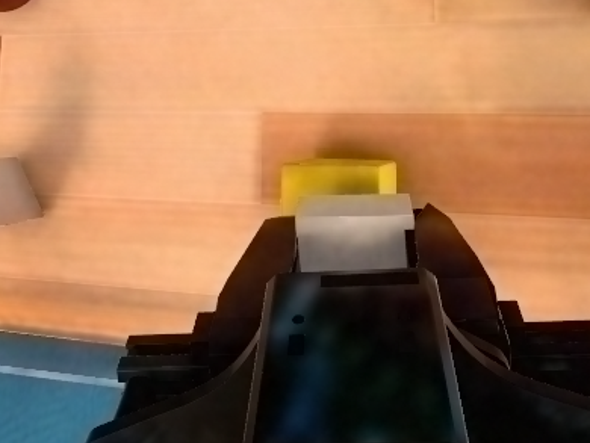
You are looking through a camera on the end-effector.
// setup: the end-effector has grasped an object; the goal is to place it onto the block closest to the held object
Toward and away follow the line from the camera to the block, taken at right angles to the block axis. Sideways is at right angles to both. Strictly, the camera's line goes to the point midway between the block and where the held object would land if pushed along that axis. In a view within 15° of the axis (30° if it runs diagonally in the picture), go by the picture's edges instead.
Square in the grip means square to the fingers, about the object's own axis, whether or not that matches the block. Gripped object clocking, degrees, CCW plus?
-1.6°
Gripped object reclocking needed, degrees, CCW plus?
+1.6°
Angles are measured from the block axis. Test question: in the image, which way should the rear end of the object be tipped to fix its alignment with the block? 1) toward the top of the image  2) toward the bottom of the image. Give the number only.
1
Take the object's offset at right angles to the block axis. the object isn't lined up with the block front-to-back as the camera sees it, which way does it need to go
back, away from the camera
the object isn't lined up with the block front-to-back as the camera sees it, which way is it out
forward, toward the camera
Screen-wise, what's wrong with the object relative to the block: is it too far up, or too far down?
It's too far down on the screen.
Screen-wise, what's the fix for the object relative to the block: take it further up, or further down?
Take it further up on the screen.
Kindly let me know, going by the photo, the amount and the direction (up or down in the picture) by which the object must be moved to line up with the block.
Up, 10.4 mm
